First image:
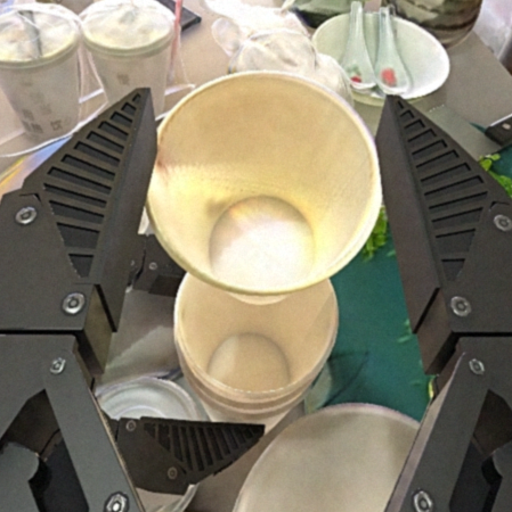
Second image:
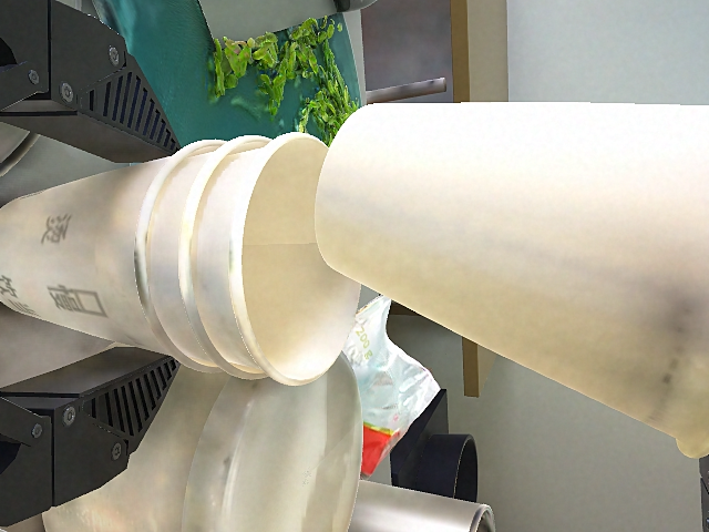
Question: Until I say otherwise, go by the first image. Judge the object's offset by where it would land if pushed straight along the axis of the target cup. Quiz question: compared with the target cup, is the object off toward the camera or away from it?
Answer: Away from it

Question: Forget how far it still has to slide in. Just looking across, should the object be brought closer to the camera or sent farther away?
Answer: closer

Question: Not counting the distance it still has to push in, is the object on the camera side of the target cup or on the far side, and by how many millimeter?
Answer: On the far side, 21.2 mm.

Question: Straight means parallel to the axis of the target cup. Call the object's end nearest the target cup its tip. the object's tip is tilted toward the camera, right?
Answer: no

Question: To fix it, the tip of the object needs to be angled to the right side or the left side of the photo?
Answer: It needs to be angled to the left side.

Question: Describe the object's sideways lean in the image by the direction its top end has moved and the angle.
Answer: Left, 2°
